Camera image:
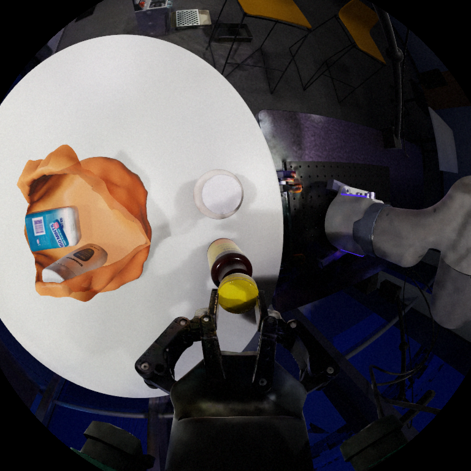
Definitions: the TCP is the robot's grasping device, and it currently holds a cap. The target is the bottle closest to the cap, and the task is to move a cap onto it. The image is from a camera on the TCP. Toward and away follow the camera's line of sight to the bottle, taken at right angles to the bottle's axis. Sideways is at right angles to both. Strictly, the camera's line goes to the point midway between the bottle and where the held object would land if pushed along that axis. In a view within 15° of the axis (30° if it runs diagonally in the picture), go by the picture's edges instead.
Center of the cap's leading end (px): (238, 290)
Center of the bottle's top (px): (236, 282)
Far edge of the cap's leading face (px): (244, 305)
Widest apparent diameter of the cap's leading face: 39 px
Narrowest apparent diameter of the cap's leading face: 33 px
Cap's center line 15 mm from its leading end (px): (237, 298)
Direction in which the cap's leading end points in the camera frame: [0.03, -0.23, 0.97]
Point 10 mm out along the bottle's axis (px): (238, 287)
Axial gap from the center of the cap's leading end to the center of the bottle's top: 7.5 mm
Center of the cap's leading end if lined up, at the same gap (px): (238, 285)
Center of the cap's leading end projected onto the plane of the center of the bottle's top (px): (236, 287)
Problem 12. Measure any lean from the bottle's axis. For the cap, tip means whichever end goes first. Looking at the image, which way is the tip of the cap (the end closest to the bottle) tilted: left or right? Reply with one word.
right
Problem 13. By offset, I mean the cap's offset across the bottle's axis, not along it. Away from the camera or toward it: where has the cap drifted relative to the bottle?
Away from it
